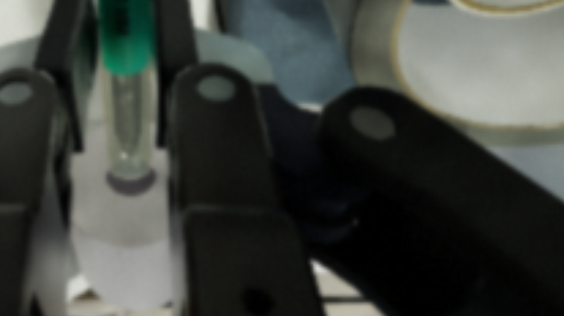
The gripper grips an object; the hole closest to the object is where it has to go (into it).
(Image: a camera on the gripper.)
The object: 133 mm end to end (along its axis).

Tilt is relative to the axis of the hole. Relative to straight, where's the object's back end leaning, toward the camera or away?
It's leaning away from the camera.
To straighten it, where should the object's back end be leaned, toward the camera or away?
It should be leaned toward the camera.
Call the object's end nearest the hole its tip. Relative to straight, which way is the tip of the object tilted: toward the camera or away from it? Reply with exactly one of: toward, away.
toward
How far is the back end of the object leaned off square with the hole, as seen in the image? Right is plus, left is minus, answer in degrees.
2°
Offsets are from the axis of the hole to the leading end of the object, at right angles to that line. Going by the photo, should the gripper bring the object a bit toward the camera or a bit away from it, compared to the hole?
A bit away from the camera, 2.0 mm.
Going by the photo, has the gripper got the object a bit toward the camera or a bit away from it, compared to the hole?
A bit toward the camera, 2.0 mm.
